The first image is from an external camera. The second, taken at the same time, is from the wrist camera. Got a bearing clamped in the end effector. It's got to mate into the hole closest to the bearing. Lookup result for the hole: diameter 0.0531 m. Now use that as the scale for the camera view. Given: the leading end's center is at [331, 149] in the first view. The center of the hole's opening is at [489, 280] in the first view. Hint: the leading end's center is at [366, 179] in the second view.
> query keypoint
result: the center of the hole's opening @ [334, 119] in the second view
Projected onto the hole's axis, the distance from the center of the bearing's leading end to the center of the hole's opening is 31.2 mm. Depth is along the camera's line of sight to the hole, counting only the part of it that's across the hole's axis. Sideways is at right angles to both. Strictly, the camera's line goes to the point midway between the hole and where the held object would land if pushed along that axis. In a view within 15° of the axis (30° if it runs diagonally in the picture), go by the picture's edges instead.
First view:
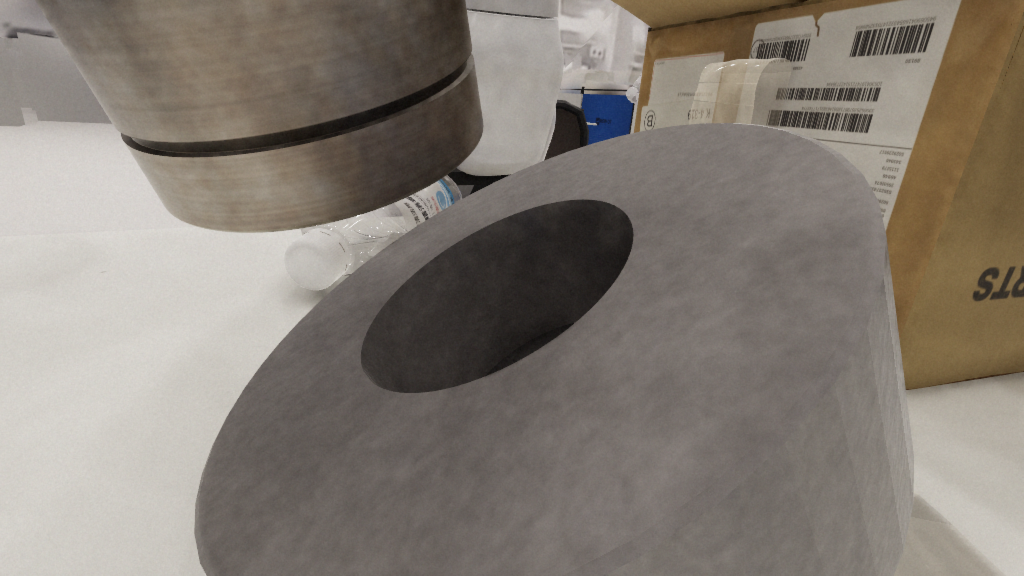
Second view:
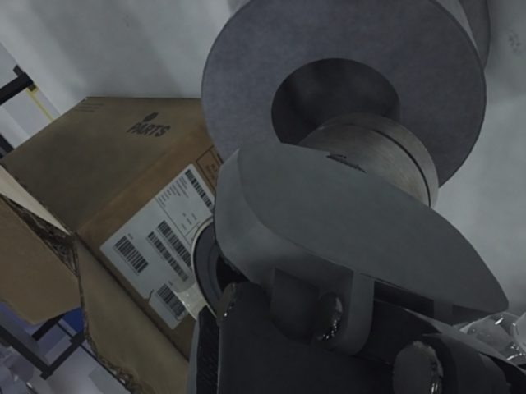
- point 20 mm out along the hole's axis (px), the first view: [432, 183]
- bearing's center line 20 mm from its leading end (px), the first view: [284, 17]
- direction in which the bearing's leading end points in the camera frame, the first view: [0.11, 0.77, 0.63]
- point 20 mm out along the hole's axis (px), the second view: [330, 147]
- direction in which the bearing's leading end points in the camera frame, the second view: [0.52, -0.47, 0.71]
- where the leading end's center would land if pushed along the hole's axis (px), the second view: [368, 132]
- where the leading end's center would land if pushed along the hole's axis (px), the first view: [427, 292]

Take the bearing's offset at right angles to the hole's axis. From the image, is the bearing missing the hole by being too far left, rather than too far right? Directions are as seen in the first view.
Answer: Yes

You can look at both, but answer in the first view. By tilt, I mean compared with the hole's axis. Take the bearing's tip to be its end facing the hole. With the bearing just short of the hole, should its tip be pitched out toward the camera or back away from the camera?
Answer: Out toward the camera

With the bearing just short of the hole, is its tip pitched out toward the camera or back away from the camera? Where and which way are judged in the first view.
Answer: Back away from the camera

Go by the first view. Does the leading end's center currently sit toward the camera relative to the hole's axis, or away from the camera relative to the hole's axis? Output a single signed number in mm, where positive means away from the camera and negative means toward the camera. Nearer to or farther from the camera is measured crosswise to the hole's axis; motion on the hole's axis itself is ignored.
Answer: 10.4

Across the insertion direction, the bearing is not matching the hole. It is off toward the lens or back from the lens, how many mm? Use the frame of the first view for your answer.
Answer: Back from the lens, 10.4 mm.
